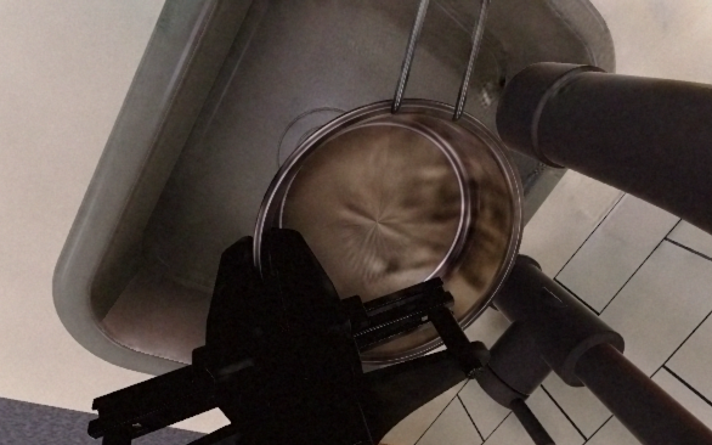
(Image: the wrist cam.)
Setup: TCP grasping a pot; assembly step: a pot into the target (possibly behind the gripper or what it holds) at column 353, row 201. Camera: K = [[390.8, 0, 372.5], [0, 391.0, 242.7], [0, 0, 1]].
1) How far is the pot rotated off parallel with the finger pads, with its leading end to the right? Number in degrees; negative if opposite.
-1

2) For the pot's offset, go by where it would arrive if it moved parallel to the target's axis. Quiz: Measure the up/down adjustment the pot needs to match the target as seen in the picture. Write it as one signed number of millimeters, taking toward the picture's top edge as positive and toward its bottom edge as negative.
+2.7 mm

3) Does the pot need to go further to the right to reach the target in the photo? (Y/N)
N

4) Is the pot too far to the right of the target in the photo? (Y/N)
Y

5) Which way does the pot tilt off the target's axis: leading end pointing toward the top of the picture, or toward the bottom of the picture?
down

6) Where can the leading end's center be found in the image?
[376, 221]

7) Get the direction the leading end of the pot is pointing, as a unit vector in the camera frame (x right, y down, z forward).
[-0.31, -0.39, 0.87]

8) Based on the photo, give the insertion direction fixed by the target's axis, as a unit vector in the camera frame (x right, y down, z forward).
[-0.26, -0.45, 0.86]

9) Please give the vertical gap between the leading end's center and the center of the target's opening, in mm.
17.5 mm

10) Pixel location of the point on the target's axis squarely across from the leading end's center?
[362, 217]

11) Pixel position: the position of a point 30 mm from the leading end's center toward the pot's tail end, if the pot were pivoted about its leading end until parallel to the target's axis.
[399, 256]
